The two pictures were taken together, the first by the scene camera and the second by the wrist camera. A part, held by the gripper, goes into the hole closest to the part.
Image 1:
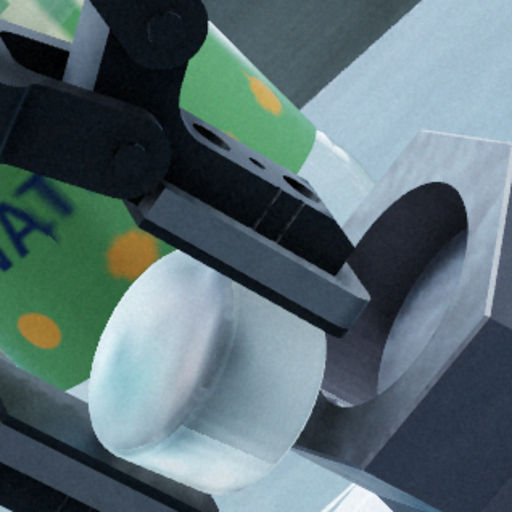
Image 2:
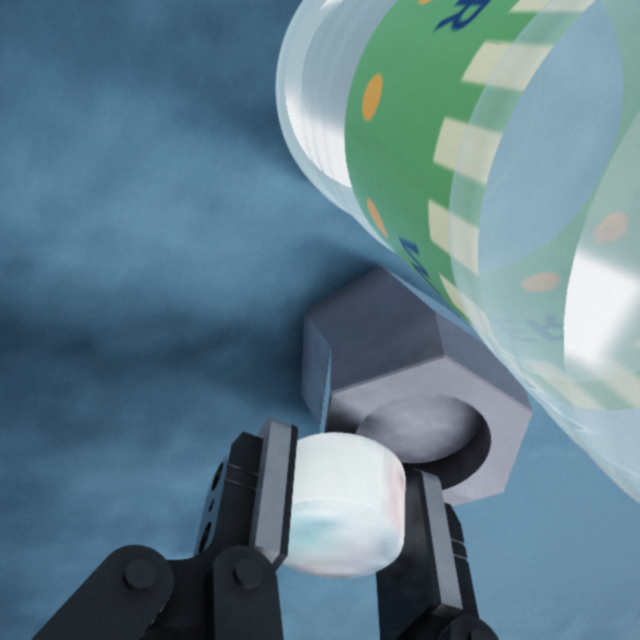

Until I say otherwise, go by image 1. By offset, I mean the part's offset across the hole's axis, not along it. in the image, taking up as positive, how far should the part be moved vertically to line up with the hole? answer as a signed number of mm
+21.5 mm

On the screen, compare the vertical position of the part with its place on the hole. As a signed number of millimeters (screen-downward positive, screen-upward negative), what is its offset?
+21.5 mm

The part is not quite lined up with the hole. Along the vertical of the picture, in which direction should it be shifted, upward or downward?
Upward

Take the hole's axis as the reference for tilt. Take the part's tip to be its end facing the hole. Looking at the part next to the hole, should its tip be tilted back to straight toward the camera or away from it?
Its tip should be tilted back toward the camera.
